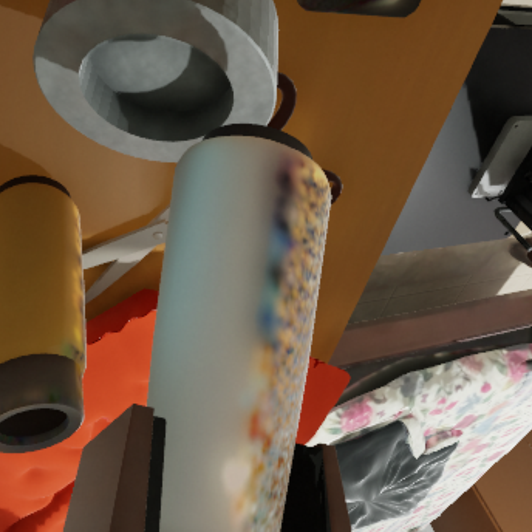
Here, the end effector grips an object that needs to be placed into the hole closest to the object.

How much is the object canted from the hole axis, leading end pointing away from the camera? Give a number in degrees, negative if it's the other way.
-4.8
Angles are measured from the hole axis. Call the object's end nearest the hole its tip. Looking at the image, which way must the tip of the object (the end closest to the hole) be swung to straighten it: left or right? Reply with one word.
left
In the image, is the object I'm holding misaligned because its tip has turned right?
Yes
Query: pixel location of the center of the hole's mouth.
(157, 94)
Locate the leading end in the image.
(256, 156)
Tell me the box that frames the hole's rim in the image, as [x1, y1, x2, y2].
[79, 33, 233, 141]
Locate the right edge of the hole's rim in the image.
(233, 104)
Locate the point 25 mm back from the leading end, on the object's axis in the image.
(245, 237)
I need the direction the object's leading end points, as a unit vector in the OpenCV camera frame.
[0.12, -0.90, 0.42]
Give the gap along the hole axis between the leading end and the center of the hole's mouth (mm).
21
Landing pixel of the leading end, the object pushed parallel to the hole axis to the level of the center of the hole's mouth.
(259, 98)
